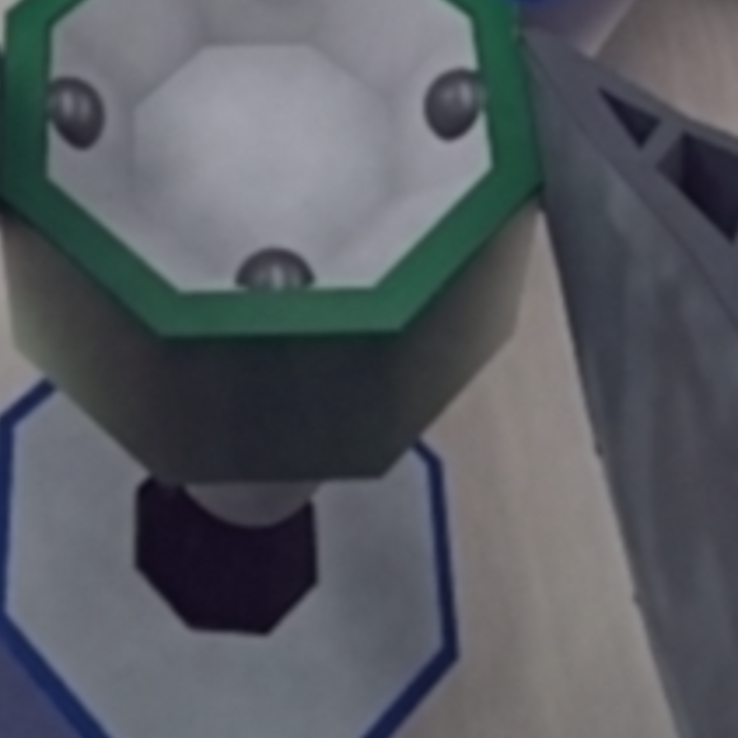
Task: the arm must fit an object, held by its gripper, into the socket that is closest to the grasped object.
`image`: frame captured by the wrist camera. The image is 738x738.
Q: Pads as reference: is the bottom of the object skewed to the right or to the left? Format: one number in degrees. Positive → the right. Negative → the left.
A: 0

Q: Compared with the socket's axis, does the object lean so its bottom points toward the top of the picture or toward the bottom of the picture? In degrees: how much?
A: Down, 3 degrees

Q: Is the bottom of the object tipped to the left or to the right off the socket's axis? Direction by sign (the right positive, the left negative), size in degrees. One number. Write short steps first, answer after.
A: Bottom at [251, 460]
30 mm back along its center line: [260, 233]
If it were straight, that would be at [383, 266]
The difference has a component of 118.4 px to the left
At about 15.75 px/mm, that's 118.4 / 15.75 = 7.5 mm
Its top leans asin(7.5 / 30) = 14° that way, so its bottom points to the right
So: +14
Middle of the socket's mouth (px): [226, 535]
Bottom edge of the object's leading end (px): [252, 533]
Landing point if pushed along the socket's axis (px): [207, 525]
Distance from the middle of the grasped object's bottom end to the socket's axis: 1.6 mm
